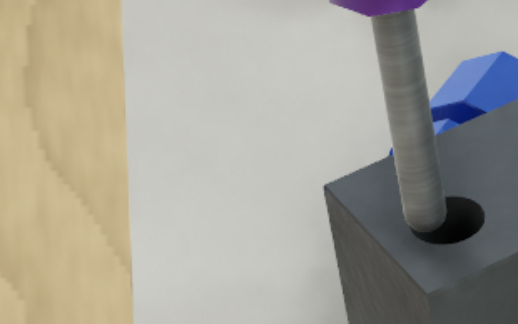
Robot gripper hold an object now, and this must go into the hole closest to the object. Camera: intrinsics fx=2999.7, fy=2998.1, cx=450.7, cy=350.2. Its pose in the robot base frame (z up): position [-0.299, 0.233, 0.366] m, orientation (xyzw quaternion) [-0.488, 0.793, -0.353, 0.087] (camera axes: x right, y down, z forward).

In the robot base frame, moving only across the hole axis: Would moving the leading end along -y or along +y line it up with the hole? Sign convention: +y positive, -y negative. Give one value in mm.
-3.5
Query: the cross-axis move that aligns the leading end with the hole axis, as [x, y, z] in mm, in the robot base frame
[0.8, -3.5, 0.5]
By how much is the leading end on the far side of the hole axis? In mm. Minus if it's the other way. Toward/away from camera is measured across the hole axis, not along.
-2.2
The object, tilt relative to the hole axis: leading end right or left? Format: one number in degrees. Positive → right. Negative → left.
0
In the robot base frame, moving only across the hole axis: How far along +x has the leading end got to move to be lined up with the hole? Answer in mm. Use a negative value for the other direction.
+0.8
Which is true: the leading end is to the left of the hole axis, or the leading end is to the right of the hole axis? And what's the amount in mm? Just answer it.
2.9 mm left
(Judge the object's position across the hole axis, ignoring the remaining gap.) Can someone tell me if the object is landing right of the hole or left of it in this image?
It's landing left of it.
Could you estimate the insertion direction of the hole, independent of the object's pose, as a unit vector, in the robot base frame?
[-0.27, -0.21, -0.94]
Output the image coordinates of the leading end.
(427, 227)
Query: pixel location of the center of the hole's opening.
(447, 220)
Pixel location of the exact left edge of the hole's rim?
(409, 226)
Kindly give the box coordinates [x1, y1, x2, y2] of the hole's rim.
[409, 196, 485, 244]
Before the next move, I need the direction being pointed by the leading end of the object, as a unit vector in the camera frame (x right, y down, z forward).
[0.12, 0.75, 0.65]
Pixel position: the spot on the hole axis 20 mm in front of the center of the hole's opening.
(430, 107)
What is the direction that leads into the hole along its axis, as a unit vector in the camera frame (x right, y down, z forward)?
[0.12, 0.74, 0.66]
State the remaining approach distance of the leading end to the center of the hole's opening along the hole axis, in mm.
1.0 mm
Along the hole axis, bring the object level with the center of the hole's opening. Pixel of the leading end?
(428, 232)
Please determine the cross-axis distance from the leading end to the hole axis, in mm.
3.6
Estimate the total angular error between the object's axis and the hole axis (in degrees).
0
